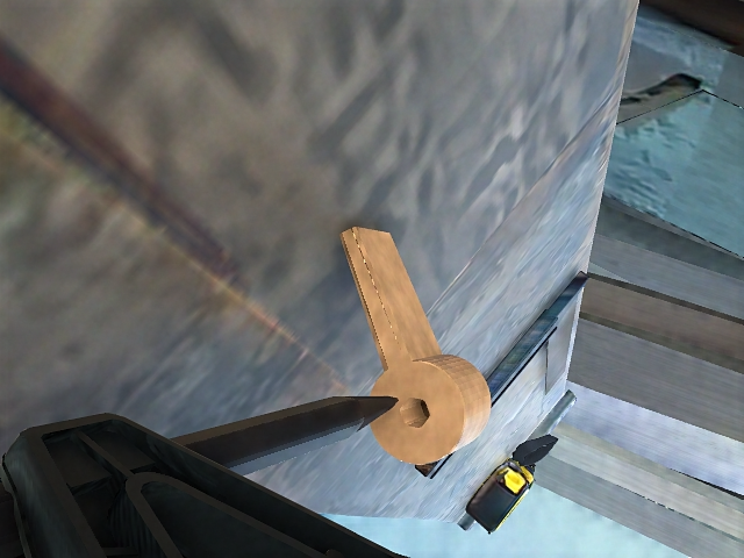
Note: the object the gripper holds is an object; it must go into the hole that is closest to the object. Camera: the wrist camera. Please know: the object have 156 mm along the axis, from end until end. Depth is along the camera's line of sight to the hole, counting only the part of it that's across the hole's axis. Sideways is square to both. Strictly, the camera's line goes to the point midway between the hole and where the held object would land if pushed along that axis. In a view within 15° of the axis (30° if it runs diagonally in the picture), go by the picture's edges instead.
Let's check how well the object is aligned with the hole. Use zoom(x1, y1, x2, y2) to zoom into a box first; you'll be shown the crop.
zoom(320, 340, 450, 470)
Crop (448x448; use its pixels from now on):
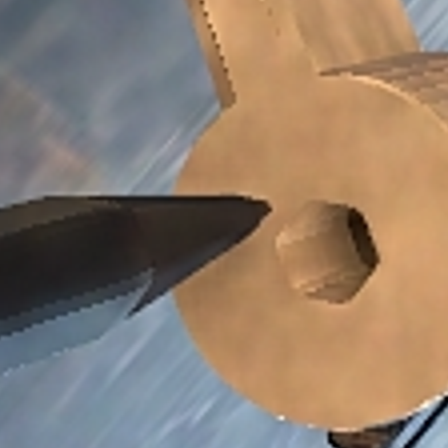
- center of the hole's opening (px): (327, 251)
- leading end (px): (263, 208)
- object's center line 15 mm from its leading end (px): (141, 246)
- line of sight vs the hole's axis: 21 deg
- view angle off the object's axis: 26 deg
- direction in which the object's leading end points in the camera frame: [0.45, 0.00, 0.90]
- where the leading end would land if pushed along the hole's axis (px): (279, 203)
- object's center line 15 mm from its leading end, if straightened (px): (157, 242)

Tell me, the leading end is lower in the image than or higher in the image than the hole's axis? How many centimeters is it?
higher, 0.34 cm

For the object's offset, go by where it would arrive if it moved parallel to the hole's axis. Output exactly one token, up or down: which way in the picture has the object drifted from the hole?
up

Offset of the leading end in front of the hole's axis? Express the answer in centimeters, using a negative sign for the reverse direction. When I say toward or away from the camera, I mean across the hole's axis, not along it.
-0.18

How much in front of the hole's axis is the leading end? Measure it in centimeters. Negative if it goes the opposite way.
-0.18

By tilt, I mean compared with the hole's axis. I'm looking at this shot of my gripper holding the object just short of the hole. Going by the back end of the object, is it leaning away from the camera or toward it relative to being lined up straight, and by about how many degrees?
Away from the camera, 4°

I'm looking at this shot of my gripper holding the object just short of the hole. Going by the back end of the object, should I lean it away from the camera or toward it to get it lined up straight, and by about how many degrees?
Toward the camera, 4°
